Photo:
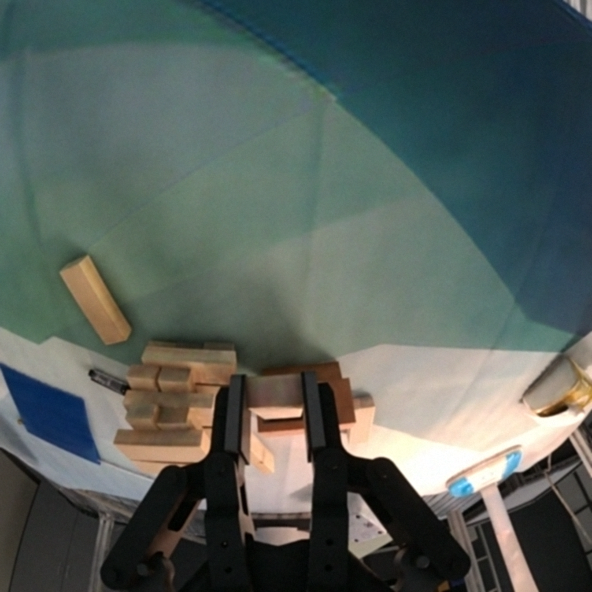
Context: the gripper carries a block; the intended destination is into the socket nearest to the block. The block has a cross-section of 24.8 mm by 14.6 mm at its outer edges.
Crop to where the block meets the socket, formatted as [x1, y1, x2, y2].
[220, 330, 330, 440]
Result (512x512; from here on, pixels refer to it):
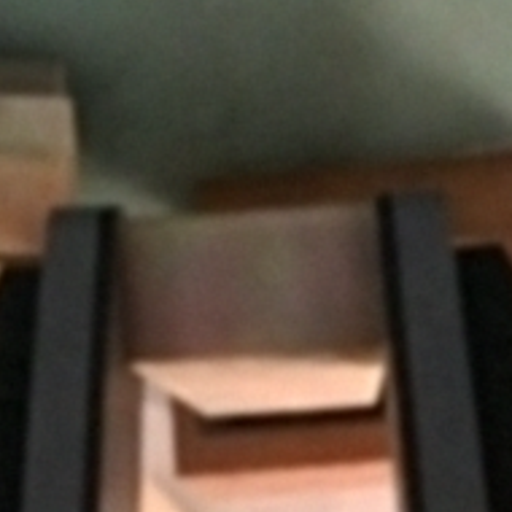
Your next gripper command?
Swing the block's tail end 3° left and 5° toward the top of the picture, pivoting on its leading end. Move the block 0.7 mm right. Then push it straight in.
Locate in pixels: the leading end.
[285, 360]
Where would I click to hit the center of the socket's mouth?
[295, 370]
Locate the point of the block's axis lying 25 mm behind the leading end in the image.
[276, 341]
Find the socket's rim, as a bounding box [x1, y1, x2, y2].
[206, 312, 386, 427]
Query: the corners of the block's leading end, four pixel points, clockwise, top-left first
[196, 316], [366, 305], [375, 403], [202, 415]
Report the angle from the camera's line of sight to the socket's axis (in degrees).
12
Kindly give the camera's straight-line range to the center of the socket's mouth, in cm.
22.0 cm
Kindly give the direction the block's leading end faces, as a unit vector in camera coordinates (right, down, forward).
[0.00, 0.44, 0.90]
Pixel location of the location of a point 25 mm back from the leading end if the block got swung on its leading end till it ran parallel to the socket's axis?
[267, 323]
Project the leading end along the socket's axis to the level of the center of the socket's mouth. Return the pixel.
[290, 371]
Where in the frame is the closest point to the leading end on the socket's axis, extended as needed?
[290, 358]
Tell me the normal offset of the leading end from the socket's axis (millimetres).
0.7
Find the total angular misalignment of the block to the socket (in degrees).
6
